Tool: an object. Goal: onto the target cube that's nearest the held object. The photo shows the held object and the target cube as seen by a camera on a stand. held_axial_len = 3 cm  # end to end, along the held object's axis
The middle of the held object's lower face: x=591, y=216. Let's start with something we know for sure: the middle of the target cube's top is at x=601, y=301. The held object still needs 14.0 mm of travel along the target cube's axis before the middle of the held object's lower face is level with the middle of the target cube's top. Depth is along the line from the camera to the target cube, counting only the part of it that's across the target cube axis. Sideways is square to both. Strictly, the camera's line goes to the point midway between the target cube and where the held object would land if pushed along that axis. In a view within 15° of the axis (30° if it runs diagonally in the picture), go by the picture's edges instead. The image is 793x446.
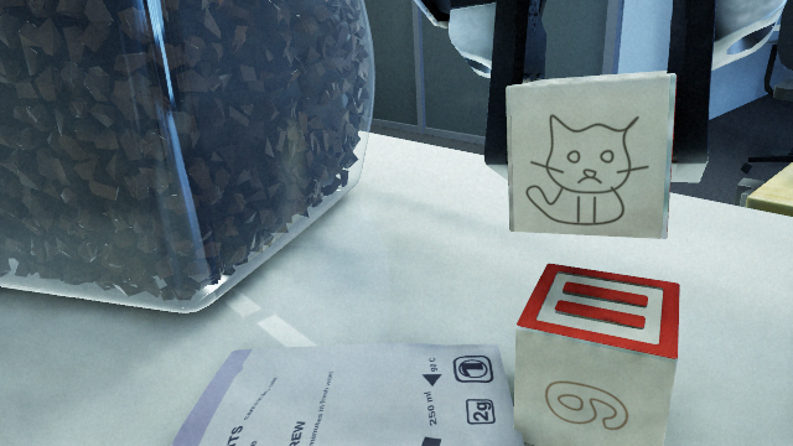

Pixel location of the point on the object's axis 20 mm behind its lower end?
x=592, y=126
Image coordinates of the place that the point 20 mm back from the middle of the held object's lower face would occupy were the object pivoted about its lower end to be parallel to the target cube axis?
x=598, y=127
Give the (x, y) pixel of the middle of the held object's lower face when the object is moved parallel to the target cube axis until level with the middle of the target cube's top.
x=586, y=271
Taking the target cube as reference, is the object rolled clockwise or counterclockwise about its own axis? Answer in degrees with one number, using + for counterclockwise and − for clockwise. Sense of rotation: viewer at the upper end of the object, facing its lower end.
2
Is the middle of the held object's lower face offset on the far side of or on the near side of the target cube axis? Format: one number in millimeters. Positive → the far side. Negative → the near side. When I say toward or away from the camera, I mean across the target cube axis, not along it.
13.1
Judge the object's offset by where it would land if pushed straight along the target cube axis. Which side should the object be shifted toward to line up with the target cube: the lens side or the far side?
the lens side
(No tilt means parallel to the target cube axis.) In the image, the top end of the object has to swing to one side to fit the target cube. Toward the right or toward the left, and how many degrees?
Toward the right, 4°
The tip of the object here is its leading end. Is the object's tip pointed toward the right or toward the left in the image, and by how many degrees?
Toward the right, 4°
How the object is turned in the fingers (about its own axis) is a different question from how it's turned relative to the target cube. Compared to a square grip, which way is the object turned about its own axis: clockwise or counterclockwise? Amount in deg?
1 degree counterclockwise
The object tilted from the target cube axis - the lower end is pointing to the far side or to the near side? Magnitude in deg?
5 degrees to the near side
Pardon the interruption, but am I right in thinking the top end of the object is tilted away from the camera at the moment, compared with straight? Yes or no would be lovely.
Yes
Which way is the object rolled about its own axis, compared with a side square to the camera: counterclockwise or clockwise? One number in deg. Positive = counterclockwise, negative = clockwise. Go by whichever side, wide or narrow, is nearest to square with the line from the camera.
-5
